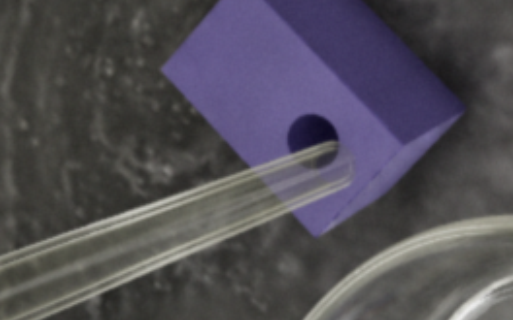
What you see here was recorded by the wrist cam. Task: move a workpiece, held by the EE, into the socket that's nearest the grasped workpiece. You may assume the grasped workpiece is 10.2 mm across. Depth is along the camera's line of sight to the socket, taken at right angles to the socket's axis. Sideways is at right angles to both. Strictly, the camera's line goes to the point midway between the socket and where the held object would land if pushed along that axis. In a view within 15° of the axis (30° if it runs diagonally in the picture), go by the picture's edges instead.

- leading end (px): (333, 165)
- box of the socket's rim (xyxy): [287, 114, 339, 169]
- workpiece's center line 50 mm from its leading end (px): (222, 209)
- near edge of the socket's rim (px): (335, 129)
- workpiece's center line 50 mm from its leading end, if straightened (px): (225, 225)
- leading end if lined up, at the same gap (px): (296, 150)
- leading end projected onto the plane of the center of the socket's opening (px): (349, 156)

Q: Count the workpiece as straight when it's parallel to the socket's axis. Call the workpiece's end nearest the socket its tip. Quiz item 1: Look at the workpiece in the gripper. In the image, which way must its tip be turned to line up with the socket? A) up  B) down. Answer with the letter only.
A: A

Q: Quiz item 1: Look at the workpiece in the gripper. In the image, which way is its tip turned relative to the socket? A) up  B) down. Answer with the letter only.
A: B

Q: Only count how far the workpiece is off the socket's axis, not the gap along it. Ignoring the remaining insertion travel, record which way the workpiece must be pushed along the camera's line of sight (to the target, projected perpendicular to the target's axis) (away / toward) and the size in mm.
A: Away, 6 mm

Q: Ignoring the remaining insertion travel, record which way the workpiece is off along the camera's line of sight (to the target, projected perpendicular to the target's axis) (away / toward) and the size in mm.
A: Toward, 6 mm

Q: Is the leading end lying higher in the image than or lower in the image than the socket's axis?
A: lower
